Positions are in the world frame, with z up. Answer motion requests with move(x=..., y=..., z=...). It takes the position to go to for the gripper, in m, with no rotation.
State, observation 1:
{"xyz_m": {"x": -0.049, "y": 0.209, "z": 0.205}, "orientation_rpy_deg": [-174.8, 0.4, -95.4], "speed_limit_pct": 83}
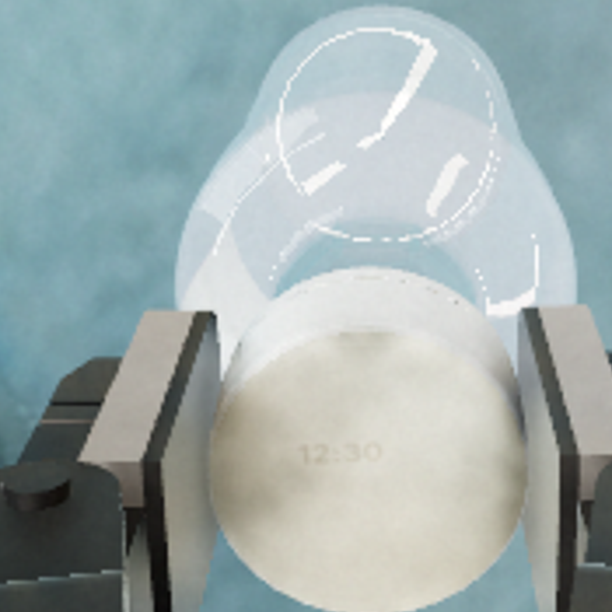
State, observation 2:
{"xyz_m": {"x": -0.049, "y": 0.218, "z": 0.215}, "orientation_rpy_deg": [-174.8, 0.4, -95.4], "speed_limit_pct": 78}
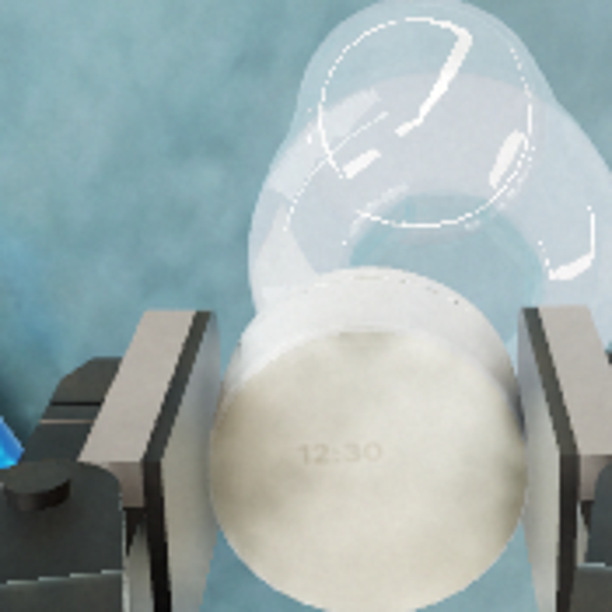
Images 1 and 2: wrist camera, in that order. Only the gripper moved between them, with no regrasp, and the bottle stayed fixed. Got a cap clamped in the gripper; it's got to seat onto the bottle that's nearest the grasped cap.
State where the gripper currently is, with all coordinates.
{"x": -0.049, "y": 0.218, "z": 0.215}
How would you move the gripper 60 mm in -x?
move(x=-0.109, y=0.218, z=0.215)
